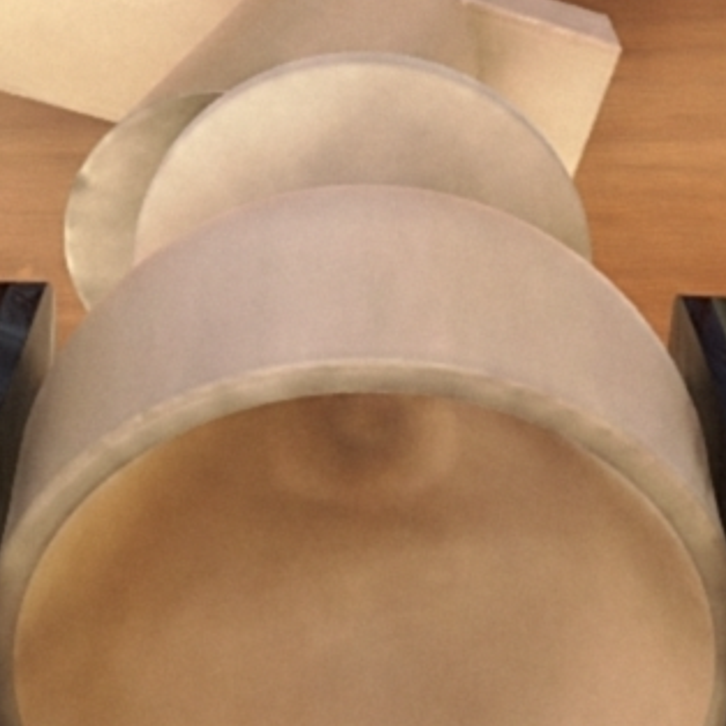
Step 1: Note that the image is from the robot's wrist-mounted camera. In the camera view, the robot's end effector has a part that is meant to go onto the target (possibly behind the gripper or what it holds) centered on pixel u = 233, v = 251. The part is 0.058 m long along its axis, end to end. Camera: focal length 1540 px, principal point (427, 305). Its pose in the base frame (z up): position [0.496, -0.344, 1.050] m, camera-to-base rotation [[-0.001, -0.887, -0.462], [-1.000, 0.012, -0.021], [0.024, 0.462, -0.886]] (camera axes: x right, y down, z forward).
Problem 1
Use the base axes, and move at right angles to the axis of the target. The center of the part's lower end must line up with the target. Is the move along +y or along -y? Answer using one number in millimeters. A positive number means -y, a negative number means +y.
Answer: -12.2
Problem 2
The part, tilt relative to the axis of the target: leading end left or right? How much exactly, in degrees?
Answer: left, 1°
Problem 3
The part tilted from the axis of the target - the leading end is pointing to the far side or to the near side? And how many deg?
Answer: near side, 1°
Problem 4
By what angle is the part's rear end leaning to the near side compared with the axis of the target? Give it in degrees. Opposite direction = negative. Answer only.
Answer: -1
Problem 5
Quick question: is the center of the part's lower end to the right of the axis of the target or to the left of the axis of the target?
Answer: right
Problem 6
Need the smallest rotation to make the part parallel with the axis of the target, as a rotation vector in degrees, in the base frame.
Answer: [-1, 1, 0]
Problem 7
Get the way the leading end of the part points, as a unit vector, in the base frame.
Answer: [0.02, 0.02, -1.00]
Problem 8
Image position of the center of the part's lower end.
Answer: (364, 259)
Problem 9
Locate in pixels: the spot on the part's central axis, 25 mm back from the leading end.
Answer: (366, 403)
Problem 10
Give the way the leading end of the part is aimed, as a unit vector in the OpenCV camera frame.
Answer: [-0.04, -0.48, 0.88]
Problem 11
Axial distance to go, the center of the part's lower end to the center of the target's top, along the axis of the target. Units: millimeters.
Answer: 1.7 mm
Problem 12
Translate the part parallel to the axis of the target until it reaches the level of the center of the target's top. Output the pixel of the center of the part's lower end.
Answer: (364, 251)
